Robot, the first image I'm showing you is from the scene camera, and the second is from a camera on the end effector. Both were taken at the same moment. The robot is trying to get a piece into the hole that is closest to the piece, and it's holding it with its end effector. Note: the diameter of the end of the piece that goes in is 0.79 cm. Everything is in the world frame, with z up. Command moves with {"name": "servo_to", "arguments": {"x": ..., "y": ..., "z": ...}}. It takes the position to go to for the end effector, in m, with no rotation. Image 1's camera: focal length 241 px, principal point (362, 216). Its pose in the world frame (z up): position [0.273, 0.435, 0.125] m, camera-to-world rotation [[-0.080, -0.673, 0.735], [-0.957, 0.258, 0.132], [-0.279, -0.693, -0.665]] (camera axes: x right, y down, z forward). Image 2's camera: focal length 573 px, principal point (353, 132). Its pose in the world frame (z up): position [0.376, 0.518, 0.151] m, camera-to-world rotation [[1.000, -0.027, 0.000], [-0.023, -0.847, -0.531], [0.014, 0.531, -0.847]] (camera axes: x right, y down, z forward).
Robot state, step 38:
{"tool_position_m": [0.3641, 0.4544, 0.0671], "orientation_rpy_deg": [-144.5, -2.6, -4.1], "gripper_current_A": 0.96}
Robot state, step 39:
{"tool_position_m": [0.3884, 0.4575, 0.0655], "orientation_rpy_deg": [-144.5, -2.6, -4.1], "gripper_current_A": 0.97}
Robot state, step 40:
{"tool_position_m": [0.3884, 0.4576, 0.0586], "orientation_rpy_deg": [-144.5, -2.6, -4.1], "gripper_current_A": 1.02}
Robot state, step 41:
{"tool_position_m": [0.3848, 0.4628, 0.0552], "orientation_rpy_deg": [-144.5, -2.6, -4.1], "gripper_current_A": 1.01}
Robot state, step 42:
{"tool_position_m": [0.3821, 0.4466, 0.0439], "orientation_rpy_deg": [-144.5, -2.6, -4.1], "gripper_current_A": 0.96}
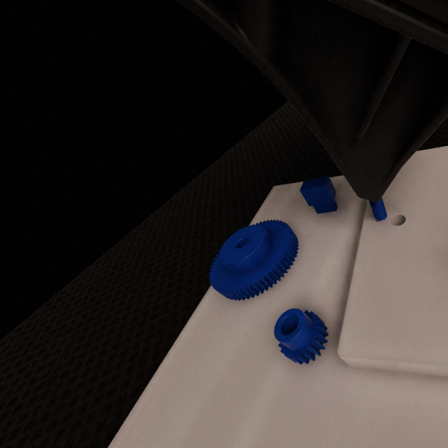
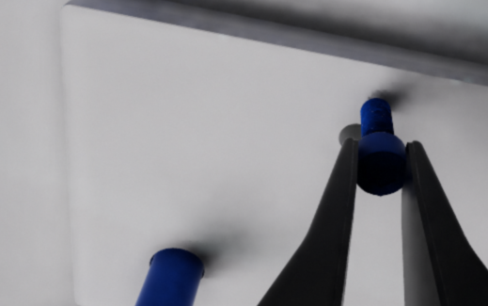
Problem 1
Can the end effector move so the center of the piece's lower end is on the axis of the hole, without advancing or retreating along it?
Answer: {"name": "servo_to", "arguments": {"x": 0.3768, "y": 0.4370, "z": 0.0439}}
